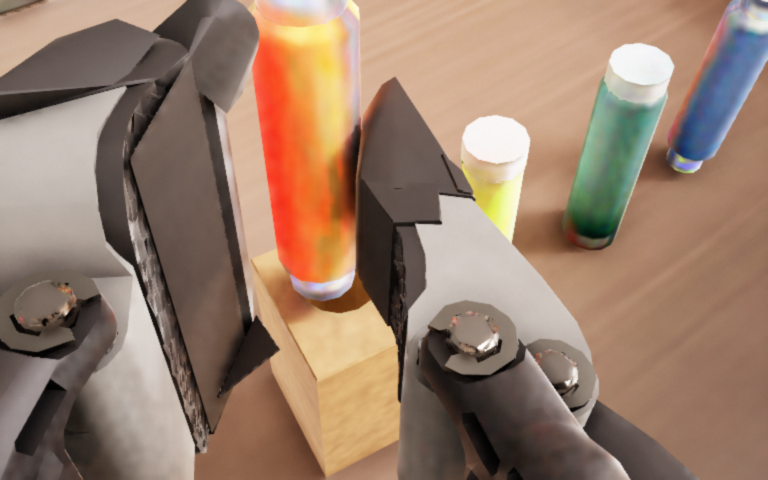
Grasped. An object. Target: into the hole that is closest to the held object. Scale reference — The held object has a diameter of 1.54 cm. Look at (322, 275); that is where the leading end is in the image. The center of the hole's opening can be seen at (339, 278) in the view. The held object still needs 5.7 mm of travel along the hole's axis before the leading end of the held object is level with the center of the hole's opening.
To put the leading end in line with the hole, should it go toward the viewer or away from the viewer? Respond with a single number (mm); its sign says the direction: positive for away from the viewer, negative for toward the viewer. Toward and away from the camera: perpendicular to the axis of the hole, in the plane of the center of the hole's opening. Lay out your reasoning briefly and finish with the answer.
Leading end at (322, 275), hole at (339, 278)
Gap along the axis ≈ 5.7 mm
Pushed straight in, it lands at (323, 292)
Its miss has a component of 13.1 px toward the viewer
Scale that way ≈ 4.29 px/mm
Offset = 13.1 / 4.29 = 3.1 mm
Answer: 3.1
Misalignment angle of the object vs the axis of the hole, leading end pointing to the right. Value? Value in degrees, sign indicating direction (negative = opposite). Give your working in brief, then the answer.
Leading end at (322, 275)
50 mm back along its center line: (305, 45)
If it were straight, that would be at (308, 65)
The difference has a component of 2.8 px to the left
At about 7.39 px/mm, that's 2.8 / 7.39 = 0.4 mm
Its tail end leans asin(0.4 / 50) = 0° that way
Answer: 0
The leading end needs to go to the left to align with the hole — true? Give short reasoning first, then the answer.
Leading end at (322, 275), hole at (339, 278)
Gap along the axis ≈ 5.7 mm
Pushed straight in, it lands at (323, 292)
Its miss has a component of 16.0 px to the left
Scale that way ≈ 5.15 px/mm
Offset = 16.0 / 5.15 = 3.1 mm
Answer: No
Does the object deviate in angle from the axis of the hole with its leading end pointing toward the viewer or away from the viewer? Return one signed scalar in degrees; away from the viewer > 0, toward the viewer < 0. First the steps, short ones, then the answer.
If it were straight, the object would be seen about 34° from end-on
It's seen about 39° from end-on
Its tail end leans 39 - 34 = 5° away from the viewer, so its leading end points toward the viewer
Answer: -5
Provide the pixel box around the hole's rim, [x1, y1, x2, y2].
[298, 245, 379, 312]
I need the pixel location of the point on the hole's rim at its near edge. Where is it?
(341, 313)
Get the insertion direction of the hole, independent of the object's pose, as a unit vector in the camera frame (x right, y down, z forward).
[-0.03, 0.60, 0.80]
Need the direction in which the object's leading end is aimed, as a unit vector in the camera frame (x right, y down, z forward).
[-0.01, 0.67, 0.74]
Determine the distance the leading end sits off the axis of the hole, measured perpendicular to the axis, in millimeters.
4.4
